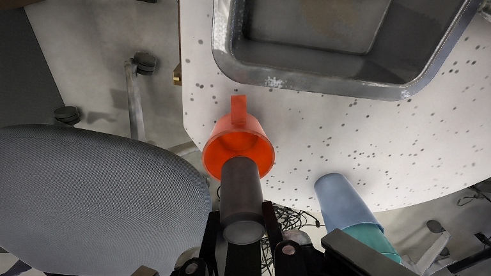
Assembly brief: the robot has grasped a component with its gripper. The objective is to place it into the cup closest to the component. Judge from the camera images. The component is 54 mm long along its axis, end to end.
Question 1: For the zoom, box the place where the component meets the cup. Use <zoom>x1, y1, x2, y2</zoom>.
<zoom>170, 96, 350, 276</zoom>
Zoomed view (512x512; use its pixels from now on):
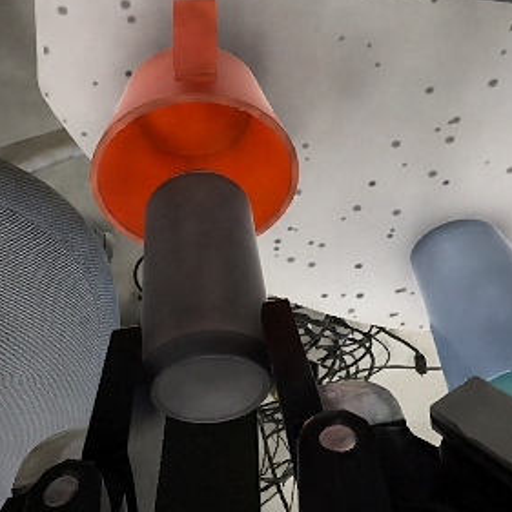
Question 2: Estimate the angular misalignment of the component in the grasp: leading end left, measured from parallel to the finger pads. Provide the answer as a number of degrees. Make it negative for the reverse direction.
-1
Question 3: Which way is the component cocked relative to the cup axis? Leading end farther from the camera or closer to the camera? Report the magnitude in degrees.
1° farther
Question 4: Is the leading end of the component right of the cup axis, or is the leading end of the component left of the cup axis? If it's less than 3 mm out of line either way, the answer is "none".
none
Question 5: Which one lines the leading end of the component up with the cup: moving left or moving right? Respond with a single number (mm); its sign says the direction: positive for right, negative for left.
0
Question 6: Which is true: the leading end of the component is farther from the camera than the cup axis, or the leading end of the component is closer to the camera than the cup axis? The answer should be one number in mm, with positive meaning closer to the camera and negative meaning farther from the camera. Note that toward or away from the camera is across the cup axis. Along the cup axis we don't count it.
0
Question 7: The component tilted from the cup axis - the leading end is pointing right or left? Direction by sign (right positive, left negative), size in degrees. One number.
-1
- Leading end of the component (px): [197, 203]
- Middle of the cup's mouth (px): [195, 182]
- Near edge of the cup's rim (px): [192, 102]
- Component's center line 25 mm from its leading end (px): [202, 275]
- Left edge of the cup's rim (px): [98, 186]
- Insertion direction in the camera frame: [-0.05, -0.57, 0.82]
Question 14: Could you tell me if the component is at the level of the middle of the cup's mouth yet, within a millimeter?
No
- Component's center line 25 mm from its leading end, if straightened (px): [200, 276]
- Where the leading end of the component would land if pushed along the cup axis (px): [196, 183]
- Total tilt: 1°
